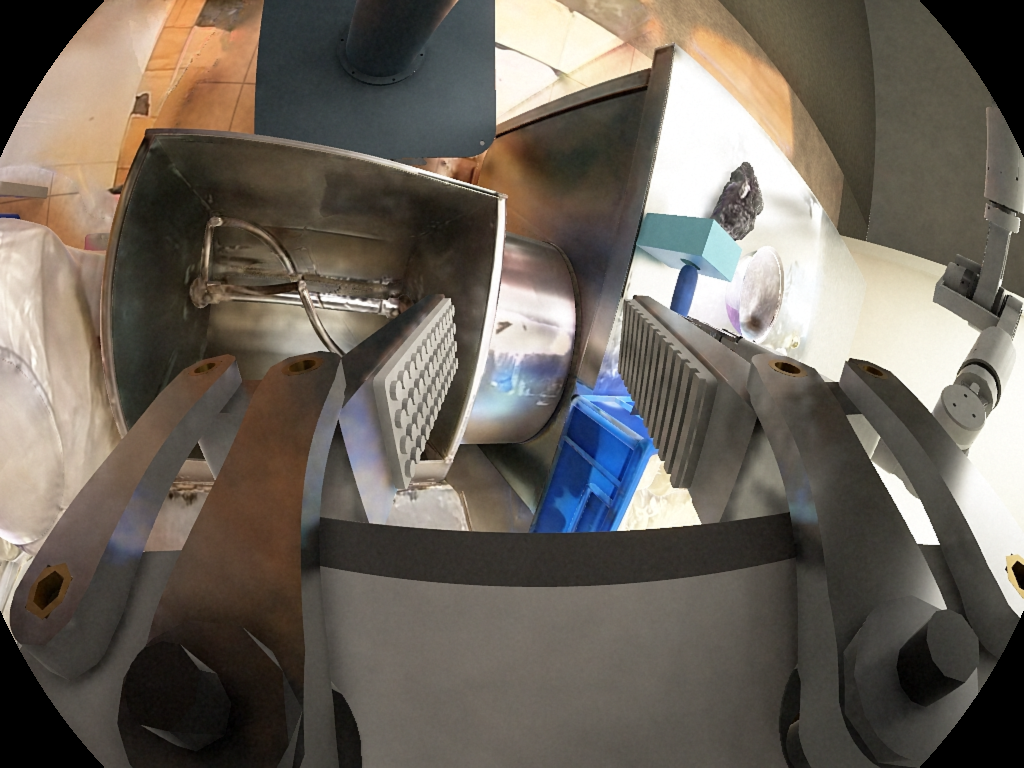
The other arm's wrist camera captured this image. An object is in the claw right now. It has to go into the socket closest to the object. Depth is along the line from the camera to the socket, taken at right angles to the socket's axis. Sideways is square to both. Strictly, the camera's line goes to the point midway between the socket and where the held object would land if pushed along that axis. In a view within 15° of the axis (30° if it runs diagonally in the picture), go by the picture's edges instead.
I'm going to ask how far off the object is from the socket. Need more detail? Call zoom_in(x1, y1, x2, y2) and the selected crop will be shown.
zoom_in(640, 220, 740, 320)
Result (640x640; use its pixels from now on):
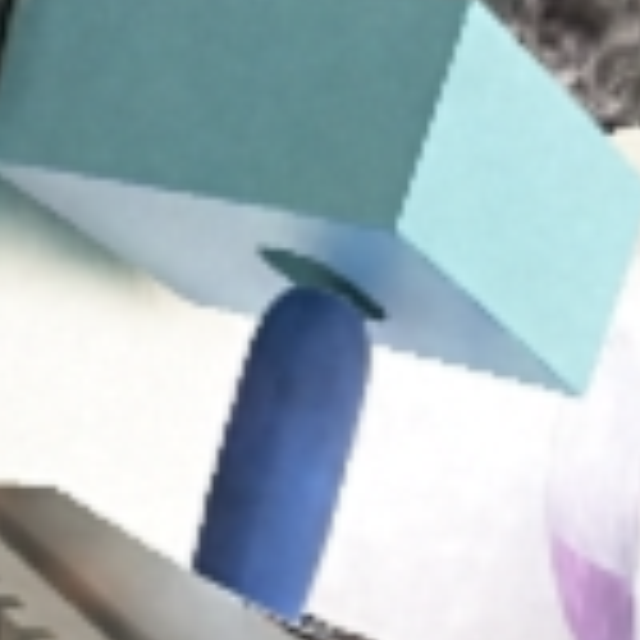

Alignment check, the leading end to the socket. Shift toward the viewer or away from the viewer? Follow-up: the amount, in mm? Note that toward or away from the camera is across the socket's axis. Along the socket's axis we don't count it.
Unclear from this view: somewhere between 14.0 mm toward and 9.0 mm away. A closer look or another angle would help.

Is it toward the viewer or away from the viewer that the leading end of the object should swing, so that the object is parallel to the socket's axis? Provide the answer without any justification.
Away

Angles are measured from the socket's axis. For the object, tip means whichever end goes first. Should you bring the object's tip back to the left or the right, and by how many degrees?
The right, 5°
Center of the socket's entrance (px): [323, 284]
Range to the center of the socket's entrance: 50.2 cm
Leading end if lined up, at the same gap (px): [321, 291]
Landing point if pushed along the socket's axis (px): [330, 285]
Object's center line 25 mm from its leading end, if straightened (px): [286, 409]
